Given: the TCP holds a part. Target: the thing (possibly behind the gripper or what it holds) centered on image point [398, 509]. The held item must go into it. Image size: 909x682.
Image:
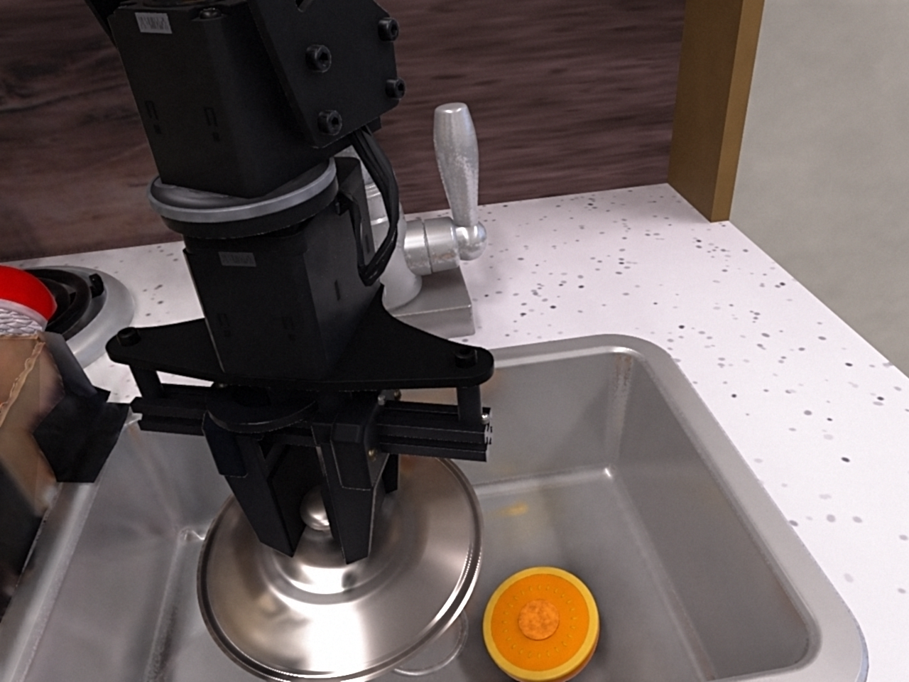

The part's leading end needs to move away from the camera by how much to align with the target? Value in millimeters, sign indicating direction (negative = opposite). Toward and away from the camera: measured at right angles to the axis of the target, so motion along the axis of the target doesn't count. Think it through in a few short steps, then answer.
Leading end at (343, 544), target at (398, 509)
Gap along the axis ≈ 8.8 mm
Pushed straight in, it lands at (347, 563)
Its miss has a component of 41.1 px nearer to the camera
Scale that way ≈ 2.34 px/mm
Offset = 41.1 / 2.34 = 17.6 mm
=> 17.6
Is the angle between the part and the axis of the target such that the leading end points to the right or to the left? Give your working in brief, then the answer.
Leading end at (343, 544)
10 mm back along its center line: (336, 526)
If it were straight, that would be at (337, 522)
The difference has a component of 2.3 px to the left
At about 3.41 px/mm, that's 2.3 / 3.41 = 0.7 mm
Its back end leans asin(0.7 / 10) = 4° that way, so its leading end points to the right
=> right
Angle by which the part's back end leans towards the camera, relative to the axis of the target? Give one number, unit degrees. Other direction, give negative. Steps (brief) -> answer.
Leading end at (343, 544)
10 mm back along its center line: (336, 526)
If it were straight, that would be at (337, 522)
The difference has a component of 3.4 px nearer to the camera
At about 2.5 px/mm, that's 3.4 / 2.5 = 1.4 mm
Its back end leans asin(1.4 / 10) = 8° that way, so its leading end points further from the camera
=> 8
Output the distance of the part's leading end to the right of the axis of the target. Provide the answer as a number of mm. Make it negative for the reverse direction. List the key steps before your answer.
Leading end at (343, 544), target at (398, 509)
Gap along the axis ≈ 8.8 mm
Pushed straight in, it lands at (347, 563)
Its miss has a component of 60.6 px to the left
Scale that way ≈ 3.1 px/mm
Offset = 60.6 / 3.1 = 19.5 mm
=> -19.5
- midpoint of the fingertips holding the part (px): (331, 521)
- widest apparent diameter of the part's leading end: 270 px
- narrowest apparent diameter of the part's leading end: 220 px
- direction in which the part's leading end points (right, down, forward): [0.10, 0.73, 0.67]
